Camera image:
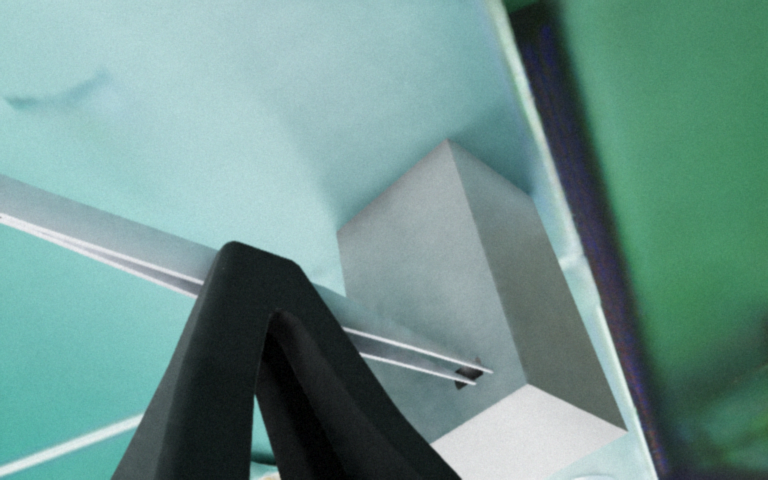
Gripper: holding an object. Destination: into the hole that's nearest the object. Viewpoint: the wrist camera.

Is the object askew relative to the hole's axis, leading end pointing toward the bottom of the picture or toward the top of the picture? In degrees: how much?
3° up

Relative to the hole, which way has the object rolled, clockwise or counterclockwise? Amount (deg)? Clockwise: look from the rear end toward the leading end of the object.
2° clockwise

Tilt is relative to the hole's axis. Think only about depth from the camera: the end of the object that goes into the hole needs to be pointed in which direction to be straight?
Away from the camera

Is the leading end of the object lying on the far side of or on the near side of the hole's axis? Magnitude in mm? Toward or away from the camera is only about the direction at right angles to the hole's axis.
7 mm to the near side

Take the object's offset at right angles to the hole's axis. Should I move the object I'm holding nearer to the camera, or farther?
I should move it farther.
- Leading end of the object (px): (483, 377)
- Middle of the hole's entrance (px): (468, 373)
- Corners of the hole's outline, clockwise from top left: (452, 373), (479, 355), (484, 373), (457, 391)
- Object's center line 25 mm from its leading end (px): (396, 344)
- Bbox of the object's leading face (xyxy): [472, 368, 494, 385]
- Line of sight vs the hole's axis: 44°
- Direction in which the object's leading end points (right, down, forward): [0.74, 0.35, 0.57]
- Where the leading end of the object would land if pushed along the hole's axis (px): (492, 381)
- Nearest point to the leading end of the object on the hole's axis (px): (459, 369)
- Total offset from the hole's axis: 7 mm
